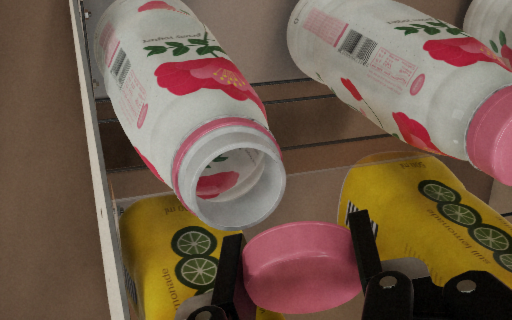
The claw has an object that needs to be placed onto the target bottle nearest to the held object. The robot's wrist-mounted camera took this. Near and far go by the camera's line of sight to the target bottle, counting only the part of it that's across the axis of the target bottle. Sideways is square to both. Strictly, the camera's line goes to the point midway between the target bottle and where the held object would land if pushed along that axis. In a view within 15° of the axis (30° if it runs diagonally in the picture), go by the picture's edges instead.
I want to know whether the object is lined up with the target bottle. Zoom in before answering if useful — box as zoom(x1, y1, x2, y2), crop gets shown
zoom(160, 50, 430, 320)
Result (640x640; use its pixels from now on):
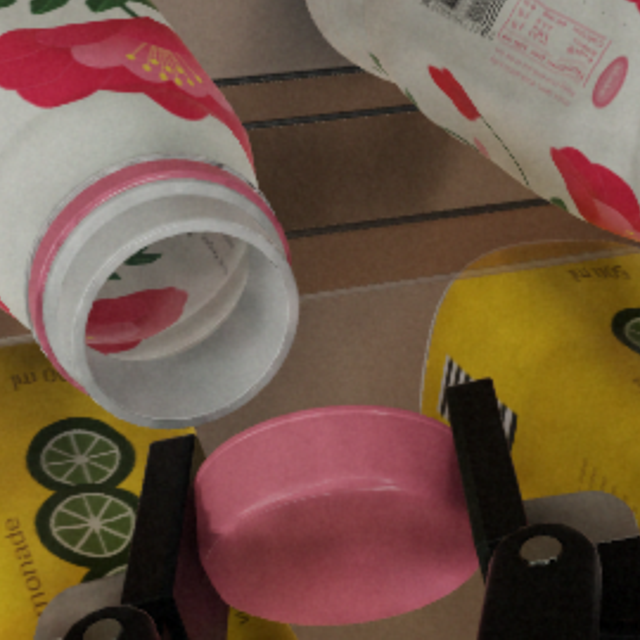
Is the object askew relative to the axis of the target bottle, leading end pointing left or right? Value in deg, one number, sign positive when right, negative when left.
+23
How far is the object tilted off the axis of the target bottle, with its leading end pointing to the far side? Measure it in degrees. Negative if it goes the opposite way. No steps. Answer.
-14
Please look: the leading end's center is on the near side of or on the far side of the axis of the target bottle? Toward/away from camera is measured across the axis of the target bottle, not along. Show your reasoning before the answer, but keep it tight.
Leading end at (335, 485), target bottle at (189, 328)
Gap along the axis ≈ 19.7 mm
Pushed straight on, it lands at (285, 412)
Its miss has a component of 123.2 px to the far side
Scale that way ≈ 5.45 px/mm
Offset = 123.2 / 5.45 = 22.6 mm
Answer: Far side
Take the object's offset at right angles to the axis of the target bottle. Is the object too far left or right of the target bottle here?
right
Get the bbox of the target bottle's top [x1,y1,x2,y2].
[71, 219, 300, 431]
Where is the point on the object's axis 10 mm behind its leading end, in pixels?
(343, 549)
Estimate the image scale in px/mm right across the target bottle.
7.0
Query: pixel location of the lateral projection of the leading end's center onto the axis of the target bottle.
(233, 398)
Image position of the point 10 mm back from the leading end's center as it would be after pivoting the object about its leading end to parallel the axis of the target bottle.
(363, 527)
